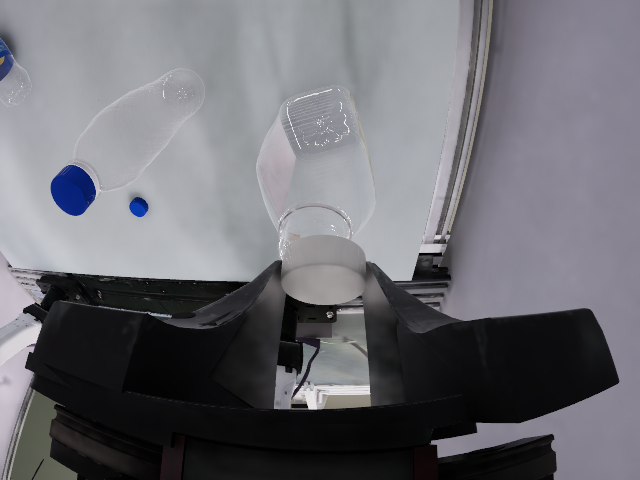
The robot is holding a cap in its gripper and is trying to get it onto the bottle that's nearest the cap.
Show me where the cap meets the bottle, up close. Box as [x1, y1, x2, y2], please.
[210, 150, 390, 330]
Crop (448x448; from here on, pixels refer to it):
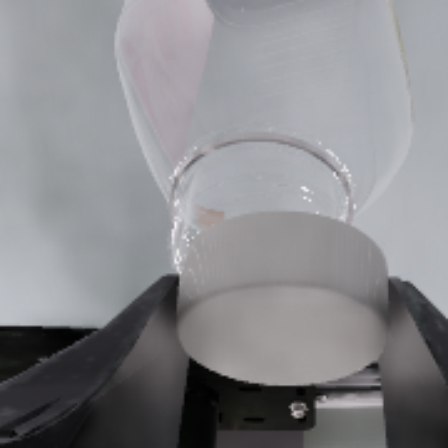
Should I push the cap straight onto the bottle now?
Not yet. Tilt the cap's tail end 10.3° closer to the camera, pivoting on its leading end. Shift the cap 5.6 mm left and 2.3 mm farther from the camera. Then push it straight on.
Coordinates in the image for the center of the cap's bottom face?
(284, 274)
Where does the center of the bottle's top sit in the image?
(257, 261)
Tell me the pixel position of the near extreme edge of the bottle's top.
(259, 193)
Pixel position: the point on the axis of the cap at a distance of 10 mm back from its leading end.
(282, 316)
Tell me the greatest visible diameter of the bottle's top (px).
172
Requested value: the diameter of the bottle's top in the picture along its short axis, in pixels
121
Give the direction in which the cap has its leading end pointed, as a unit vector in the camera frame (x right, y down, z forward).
[0.03, -0.79, 0.61]
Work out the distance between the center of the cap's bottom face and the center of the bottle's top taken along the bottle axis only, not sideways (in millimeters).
6.0
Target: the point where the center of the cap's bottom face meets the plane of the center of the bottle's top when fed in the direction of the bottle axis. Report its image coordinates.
(284, 254)
